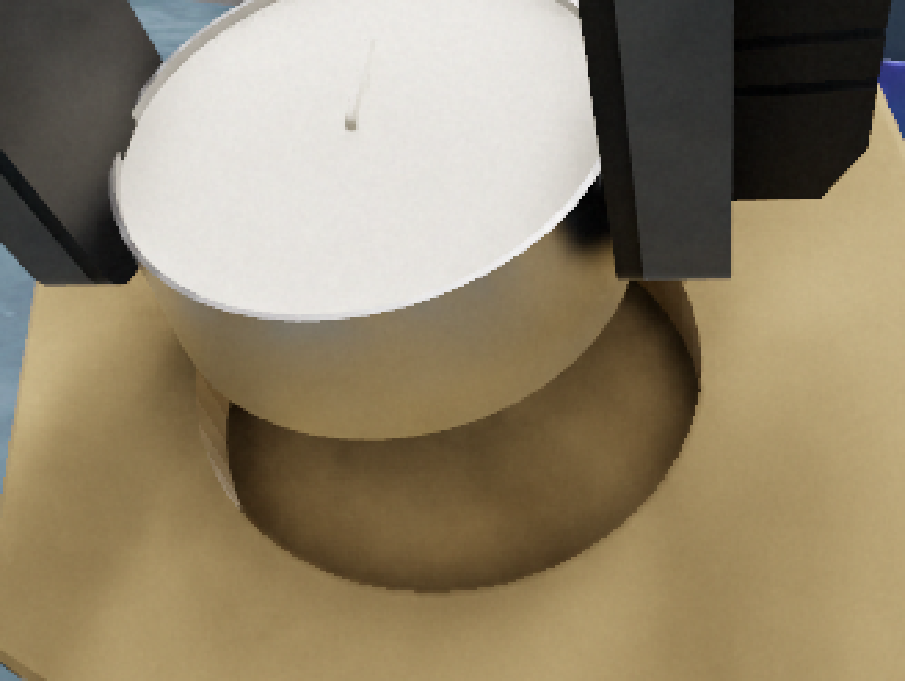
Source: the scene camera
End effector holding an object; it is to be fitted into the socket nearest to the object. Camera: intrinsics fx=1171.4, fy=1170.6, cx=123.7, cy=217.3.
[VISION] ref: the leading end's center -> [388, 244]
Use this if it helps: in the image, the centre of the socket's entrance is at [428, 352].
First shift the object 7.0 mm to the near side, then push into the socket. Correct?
No. Swing the object's rear end 4° to the near side, pivoting on its leading end. Then make that move, and slide it straight in.
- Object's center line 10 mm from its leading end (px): [361, 161]
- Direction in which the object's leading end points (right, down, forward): [0.36, 0.66, 0.67]
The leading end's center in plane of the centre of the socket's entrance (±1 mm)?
No
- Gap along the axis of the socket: 6.5 mm
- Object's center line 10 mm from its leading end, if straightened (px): [361, 167]
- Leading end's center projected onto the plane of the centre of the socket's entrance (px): [403, 288]
